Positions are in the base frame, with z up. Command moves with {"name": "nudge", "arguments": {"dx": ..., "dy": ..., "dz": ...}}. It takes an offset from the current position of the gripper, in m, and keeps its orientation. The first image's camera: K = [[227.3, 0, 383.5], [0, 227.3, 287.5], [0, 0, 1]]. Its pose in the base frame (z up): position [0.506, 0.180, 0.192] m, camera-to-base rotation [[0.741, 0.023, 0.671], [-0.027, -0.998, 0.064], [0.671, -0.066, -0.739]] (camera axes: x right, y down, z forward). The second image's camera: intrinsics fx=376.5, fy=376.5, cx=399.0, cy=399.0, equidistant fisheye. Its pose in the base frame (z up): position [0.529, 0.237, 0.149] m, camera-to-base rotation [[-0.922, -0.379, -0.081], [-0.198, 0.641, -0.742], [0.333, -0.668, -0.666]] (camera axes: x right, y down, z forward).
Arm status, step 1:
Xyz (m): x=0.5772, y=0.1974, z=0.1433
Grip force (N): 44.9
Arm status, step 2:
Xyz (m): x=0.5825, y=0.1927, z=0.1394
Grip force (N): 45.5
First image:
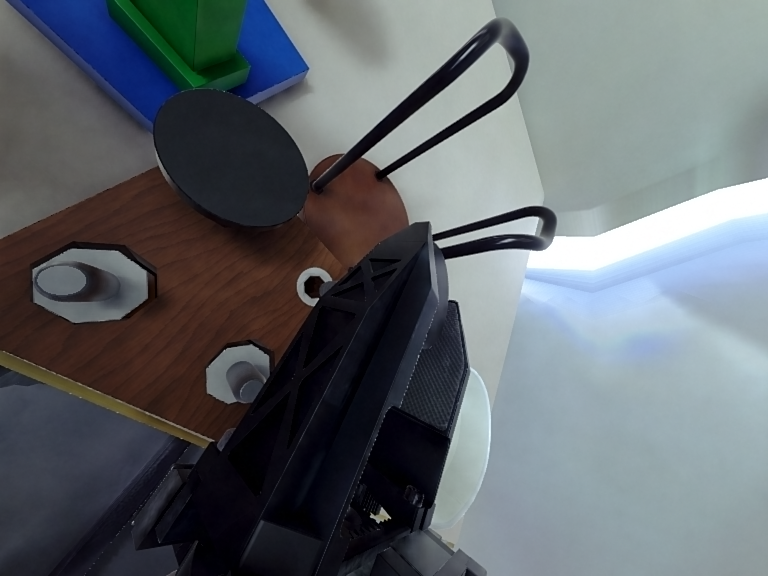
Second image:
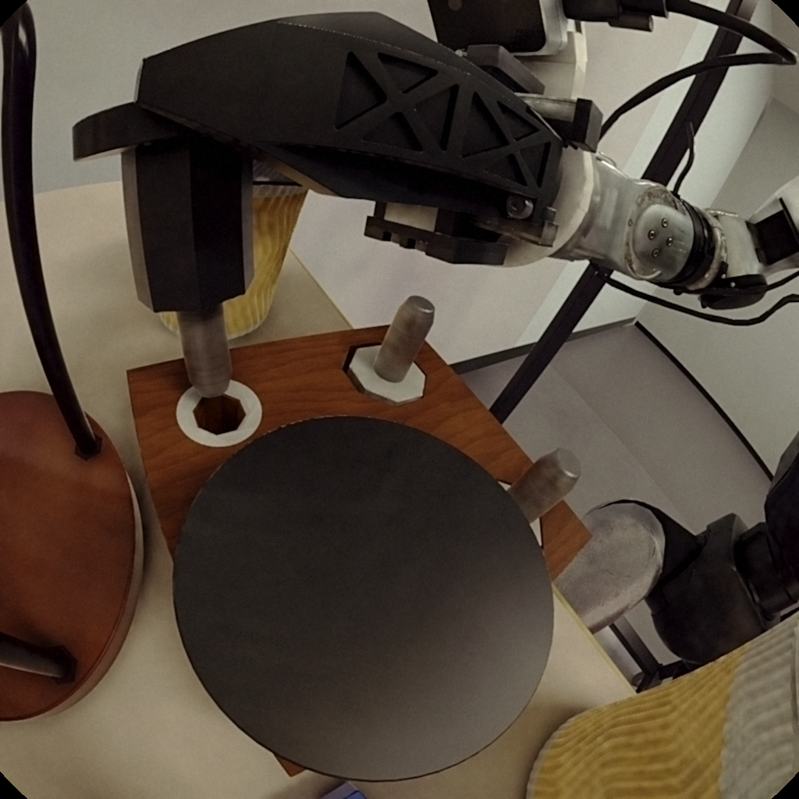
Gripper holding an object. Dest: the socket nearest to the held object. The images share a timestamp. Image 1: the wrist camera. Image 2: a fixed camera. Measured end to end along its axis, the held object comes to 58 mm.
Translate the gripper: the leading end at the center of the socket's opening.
{"name": "nudge", "arguments": {"dx": -0.0027, "dy": 0.0020, "dz": -0.0039}}
